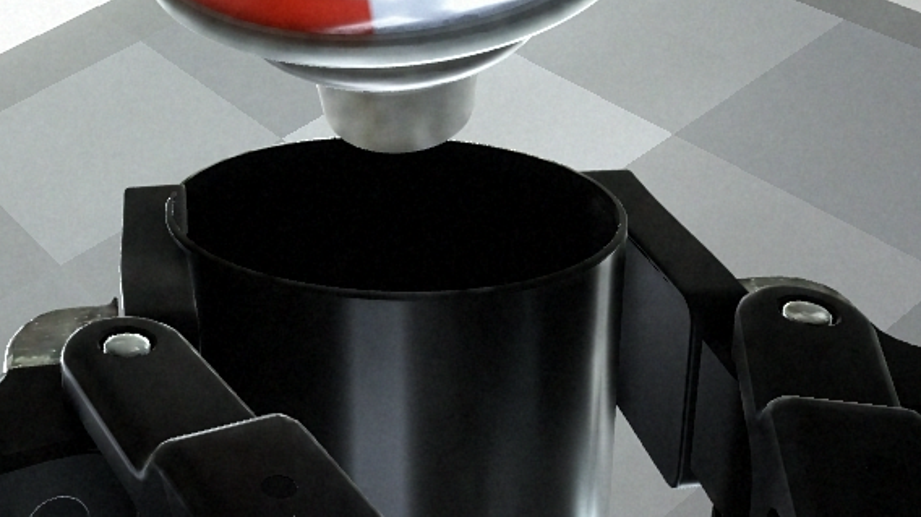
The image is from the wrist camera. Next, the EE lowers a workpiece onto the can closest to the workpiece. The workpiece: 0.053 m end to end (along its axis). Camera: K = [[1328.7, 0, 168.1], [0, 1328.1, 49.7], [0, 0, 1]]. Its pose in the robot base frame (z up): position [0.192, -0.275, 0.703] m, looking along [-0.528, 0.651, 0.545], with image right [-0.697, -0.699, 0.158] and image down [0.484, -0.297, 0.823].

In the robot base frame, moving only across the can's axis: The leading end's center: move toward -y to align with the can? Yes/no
Yes

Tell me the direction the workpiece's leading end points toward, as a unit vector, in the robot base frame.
[-0.32, 0.16, -0.93]

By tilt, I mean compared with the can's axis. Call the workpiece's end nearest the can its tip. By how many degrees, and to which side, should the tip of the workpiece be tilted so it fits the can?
5° to the left

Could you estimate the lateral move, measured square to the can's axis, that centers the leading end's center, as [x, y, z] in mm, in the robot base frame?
[-1.5, -1.3, 0.0]

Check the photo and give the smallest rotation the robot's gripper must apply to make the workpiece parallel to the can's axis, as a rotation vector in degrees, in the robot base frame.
[-9, -19, 0]

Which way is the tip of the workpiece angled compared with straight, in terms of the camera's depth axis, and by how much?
Away from the camera, 21°

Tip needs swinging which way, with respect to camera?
Toward the camera.
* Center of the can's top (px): (399, 110)
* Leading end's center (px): (389, 201)
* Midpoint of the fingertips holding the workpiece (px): (366, 235)
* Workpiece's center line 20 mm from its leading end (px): (389, 358)
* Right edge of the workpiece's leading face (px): (623, 205)
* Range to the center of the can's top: 15.1 cm
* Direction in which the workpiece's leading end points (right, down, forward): [-0.03, -0.97, -0.23]
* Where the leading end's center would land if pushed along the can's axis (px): (382, 113)
